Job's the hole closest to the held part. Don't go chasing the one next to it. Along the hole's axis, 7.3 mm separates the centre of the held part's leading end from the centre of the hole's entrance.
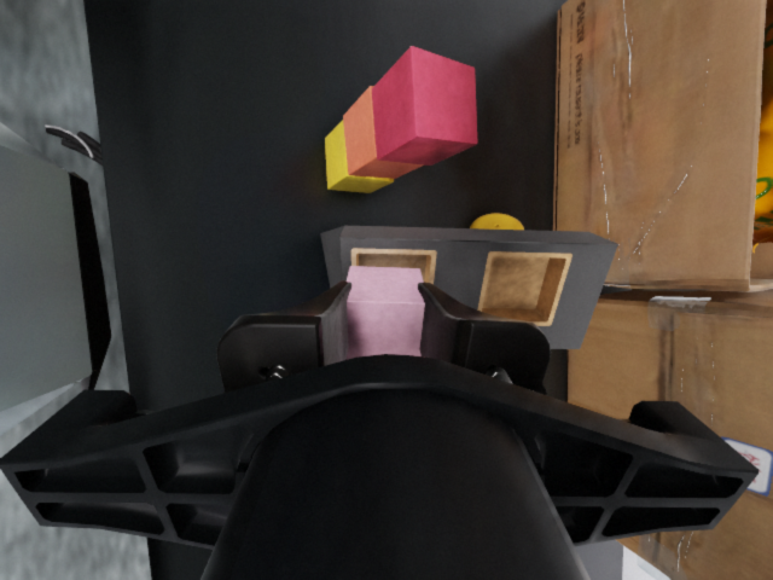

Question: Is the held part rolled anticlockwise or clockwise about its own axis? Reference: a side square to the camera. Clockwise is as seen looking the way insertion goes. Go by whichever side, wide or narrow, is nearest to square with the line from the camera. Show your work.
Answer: Across its leading end, its midline runs from (349, 296) to (417, 298)
Square to the camera, that would run from (349, 297) to (417, 296)
So it's rolled about 3° clockwise
So: clockwise
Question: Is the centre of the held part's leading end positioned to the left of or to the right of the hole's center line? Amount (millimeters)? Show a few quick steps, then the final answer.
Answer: Leading end at (383, 297), hole at (392, 288)
Gap along the axis ≈ 7.3 mm
Pushed straight in, it lands at (383, 290)
Its miss has a component of 8.7 px to the left
Scale that way ≈ 1.86 px/mm
Offset = 8.7 / 1.86 = 4.7 mm
So: left, 4.7 mm
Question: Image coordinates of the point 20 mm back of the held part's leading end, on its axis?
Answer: (383, 319)
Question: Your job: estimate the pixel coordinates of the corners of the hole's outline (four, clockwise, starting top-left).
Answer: (355, 253), (431, 254), (425, 319), (356, 318)
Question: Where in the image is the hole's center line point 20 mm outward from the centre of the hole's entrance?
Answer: (393, 306)
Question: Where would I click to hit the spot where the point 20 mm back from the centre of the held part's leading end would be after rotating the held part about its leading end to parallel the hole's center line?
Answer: (383, 316)
